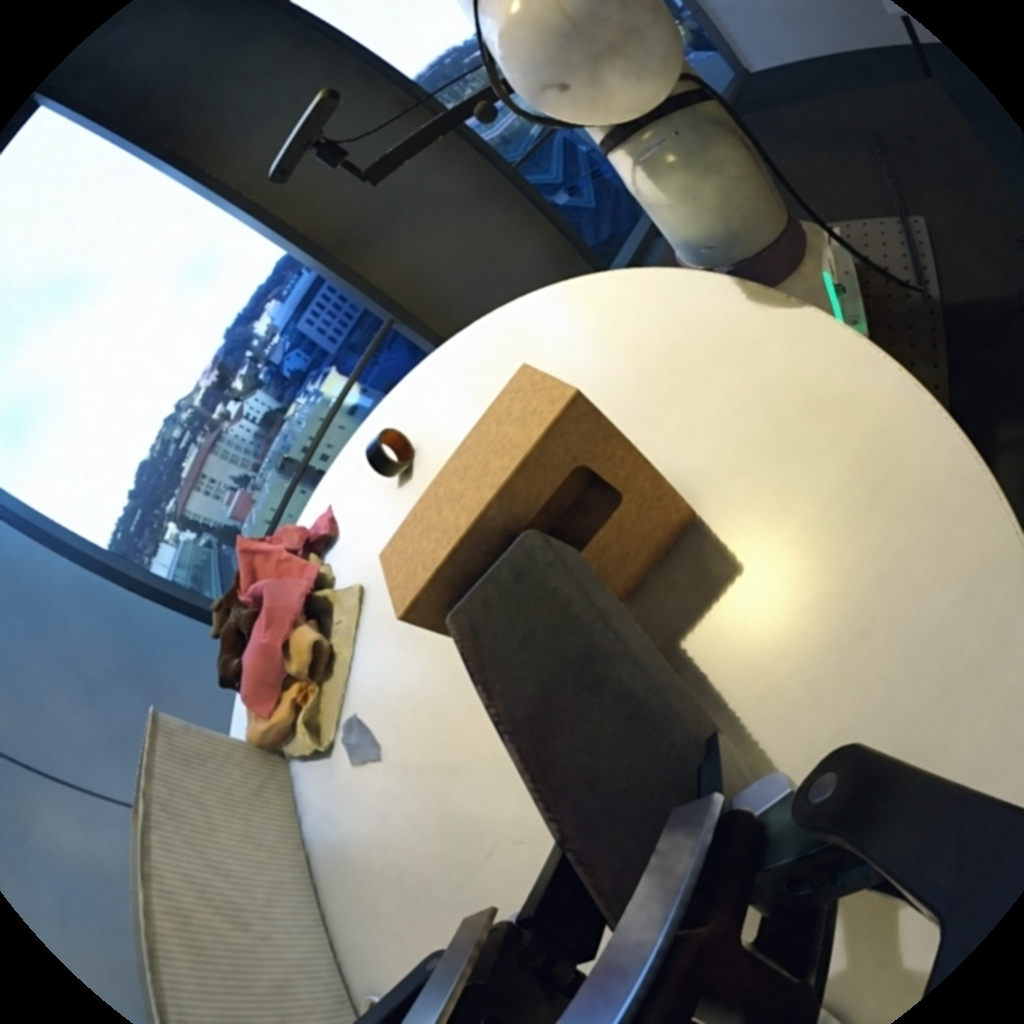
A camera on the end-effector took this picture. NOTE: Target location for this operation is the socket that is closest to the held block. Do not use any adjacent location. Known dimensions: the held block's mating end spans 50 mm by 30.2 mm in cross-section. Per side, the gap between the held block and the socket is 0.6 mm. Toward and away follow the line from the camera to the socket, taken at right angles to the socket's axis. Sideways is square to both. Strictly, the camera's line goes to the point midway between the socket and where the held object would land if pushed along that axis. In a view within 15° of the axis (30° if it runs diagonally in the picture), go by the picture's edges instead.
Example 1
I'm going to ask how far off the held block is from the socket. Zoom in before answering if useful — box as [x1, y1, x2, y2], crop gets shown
[250, 370, 840, 960]
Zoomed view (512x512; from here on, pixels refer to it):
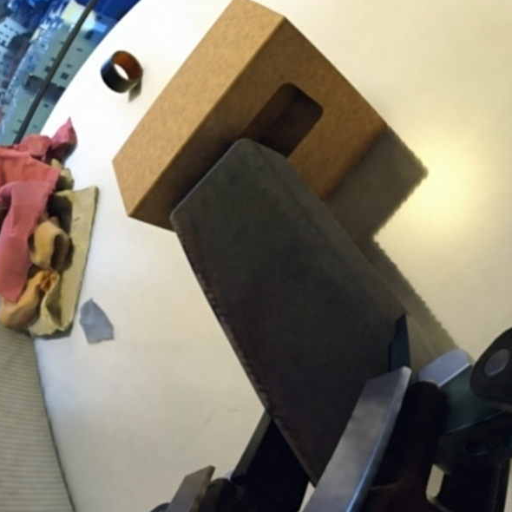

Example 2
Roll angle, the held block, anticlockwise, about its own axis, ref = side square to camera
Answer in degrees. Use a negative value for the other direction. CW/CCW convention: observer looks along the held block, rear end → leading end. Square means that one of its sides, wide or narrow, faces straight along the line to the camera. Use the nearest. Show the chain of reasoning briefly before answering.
Across its leading end, its midline runs from (190, 219) to (259, 143)
Square to the camera, that would run from (176, 211) to (270, 155)
So it's rolled about 27° anticlockwise
=> 27

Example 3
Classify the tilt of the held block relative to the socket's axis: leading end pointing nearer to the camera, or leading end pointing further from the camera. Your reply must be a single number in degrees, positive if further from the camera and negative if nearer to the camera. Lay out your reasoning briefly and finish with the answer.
If it were straight, the held block would be seen about 46° from end-on
It's seen about 53° from end-on
Its rear end leans 53 - 46 = 7° further from the camera, so its leading end points nearer to the camera
=> -7
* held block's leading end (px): (223, 184)
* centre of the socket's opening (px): (270, 140)
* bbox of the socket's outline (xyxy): [208, 76, 326, 194]
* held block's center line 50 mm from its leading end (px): (283, 280)
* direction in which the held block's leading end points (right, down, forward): [-0.42, -0.58, 0.70]
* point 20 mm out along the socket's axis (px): (294, 166)
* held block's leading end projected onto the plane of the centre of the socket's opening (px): (219, 177)
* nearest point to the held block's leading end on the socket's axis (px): (275, 145)
